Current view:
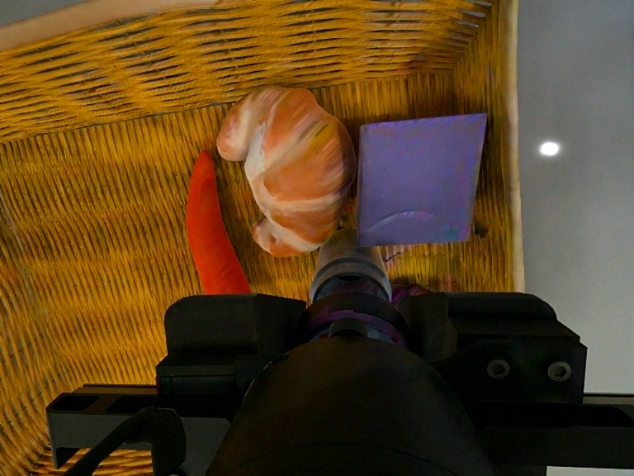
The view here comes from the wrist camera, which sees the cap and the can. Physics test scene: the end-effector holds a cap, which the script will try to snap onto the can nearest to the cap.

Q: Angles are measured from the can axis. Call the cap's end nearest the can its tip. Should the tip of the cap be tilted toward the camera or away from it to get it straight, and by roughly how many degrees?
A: Away from the camera, 3°

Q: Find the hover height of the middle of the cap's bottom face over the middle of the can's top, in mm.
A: 28.5 mm

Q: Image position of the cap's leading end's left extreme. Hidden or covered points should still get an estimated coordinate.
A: (294, 340)

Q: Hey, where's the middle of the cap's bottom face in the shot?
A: (351, 341)

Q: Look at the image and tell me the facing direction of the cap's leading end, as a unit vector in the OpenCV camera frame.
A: [0.09, -0.34, 0.94]

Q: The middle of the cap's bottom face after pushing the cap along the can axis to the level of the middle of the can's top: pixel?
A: (350, 309)

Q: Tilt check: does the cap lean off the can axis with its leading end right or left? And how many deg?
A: right, 1 degree

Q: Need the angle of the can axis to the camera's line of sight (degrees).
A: 28 degrees
